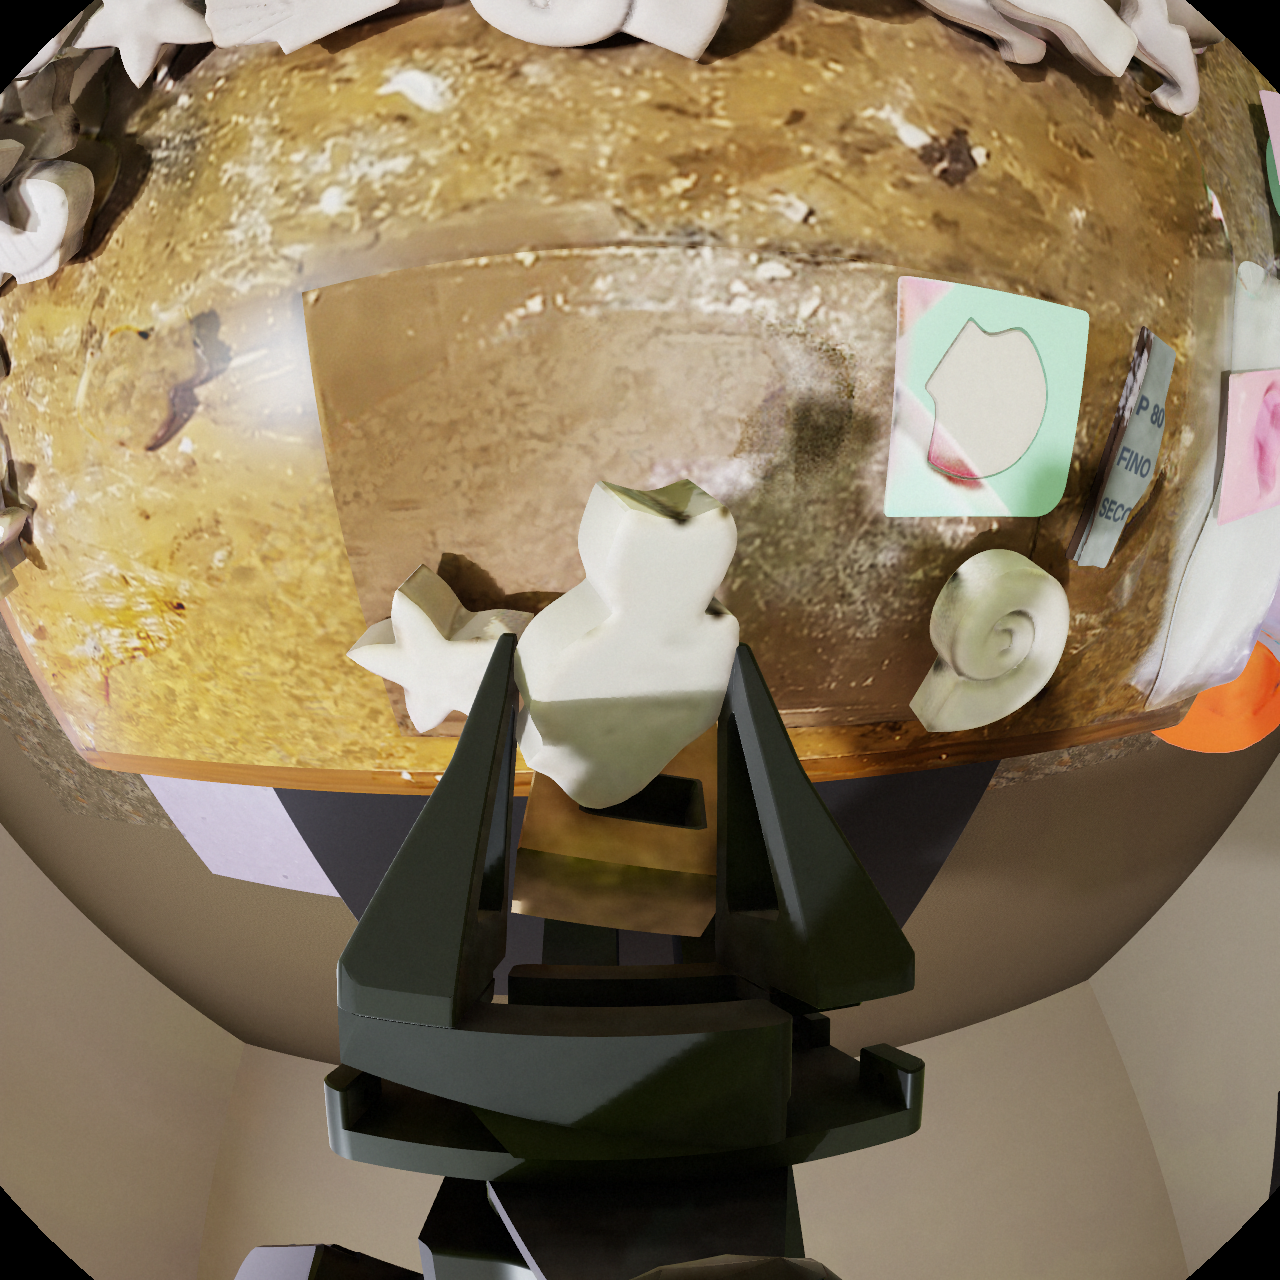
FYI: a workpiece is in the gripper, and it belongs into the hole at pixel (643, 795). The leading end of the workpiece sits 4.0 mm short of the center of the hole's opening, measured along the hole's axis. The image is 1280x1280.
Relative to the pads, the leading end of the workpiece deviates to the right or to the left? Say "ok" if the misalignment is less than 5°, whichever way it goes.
left
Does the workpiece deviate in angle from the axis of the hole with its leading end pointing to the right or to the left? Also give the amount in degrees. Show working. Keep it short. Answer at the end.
Leading end at (594, 788)
50 mm back along its center line: (634, 633)
If it were straight, that would be at (632, 629)
The difference has a component of 3.5 px to the right
At about 4.79 px/mm, that's 3.5 / 4.79 = 0.7 mm
Its back end leans asin(0.7 / 50) = 1° that way, so its leading end points to the left
Final answer: left, 1°
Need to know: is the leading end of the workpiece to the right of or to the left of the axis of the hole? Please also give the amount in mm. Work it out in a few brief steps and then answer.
Leading end at (594, 788), hole at (643, 795)
Gap along the axis ≈ 4.0 mm
Pushed straight in, it lands at (591, 798)
Its miss has a component of 48.6 px to the left
Scale that way ≈ 3.71 px/mm
Offset = 48.6 / 3.71 = 13.1 mm
Final answer: left, 13.1 mm
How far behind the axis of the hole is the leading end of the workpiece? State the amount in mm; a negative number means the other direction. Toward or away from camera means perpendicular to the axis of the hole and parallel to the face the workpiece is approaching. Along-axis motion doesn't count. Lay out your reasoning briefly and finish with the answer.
Leading end at (594, 788), hole at (643, 795)
Gap along the axis ≈ 4.0 mm
Pushed straight in, it lands at (591, 798)
Its miss has a component of 16.8 px toward the viewer
Scale that way ≈ 2.71 px/mm
Offset = 16.8 / 2.71 = 6.2 mm
Final answer: -6.2
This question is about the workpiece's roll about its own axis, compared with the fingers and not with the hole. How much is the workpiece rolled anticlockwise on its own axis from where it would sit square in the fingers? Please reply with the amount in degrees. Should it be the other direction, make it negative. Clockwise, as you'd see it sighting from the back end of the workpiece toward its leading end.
20
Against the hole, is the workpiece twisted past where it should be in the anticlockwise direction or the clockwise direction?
anticlockwise
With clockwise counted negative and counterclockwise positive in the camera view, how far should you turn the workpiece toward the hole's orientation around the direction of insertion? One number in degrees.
-25°
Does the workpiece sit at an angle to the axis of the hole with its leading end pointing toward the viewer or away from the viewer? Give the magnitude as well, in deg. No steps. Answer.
away, 1°
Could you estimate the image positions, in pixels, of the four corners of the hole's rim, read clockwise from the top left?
(587, 763), (698, 781), (702, 828), (581, 810)
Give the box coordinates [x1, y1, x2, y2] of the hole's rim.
[581, 763, 702, 828]
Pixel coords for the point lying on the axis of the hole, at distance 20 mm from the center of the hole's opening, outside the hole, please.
(659, 744)
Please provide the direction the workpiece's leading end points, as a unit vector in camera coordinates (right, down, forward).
[-0.22, 0.81, 0.55]
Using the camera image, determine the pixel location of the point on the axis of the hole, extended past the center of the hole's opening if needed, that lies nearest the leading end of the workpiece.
(646, 786)
